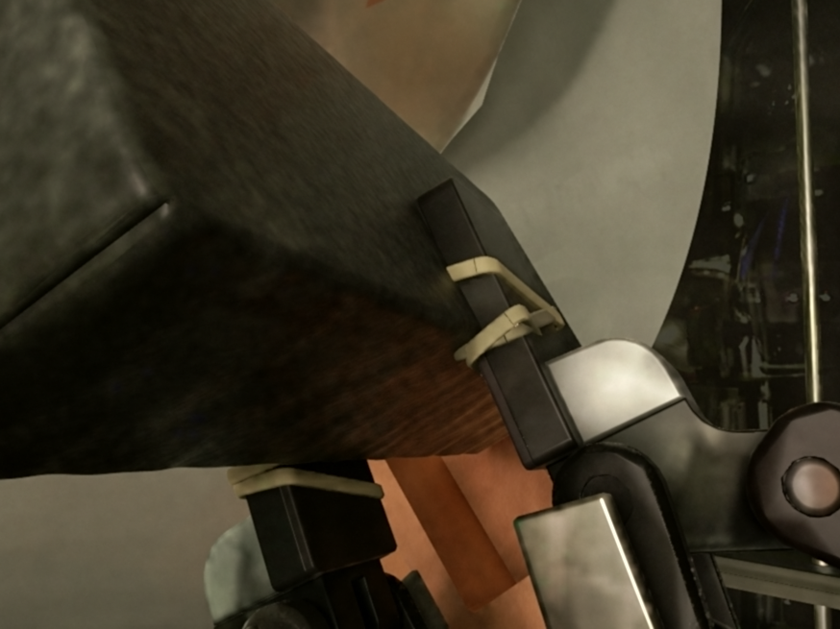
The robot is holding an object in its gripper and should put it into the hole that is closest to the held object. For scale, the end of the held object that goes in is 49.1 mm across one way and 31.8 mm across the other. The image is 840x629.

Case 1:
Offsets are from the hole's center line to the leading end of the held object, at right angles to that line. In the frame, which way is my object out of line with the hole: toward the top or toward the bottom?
top
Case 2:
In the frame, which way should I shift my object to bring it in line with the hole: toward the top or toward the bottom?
bottom
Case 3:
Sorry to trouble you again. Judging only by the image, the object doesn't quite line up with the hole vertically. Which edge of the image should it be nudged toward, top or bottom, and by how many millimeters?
Bottom, 35.0 mm
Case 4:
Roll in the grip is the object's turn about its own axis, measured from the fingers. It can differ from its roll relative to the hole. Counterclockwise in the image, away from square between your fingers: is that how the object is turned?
Yes
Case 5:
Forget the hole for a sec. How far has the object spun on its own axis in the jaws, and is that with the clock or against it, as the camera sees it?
4 degrees against the clock
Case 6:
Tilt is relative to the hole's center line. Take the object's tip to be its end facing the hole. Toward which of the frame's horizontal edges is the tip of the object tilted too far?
Toward the top edge
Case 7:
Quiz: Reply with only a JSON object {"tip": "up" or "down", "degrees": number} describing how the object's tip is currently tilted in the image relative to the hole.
{"tip": "up", "degrees": 3}
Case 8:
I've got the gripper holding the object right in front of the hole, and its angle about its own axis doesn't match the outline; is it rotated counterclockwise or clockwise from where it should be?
It's rotated 6° clockwise from where it should be.
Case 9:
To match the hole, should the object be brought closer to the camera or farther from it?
Farther
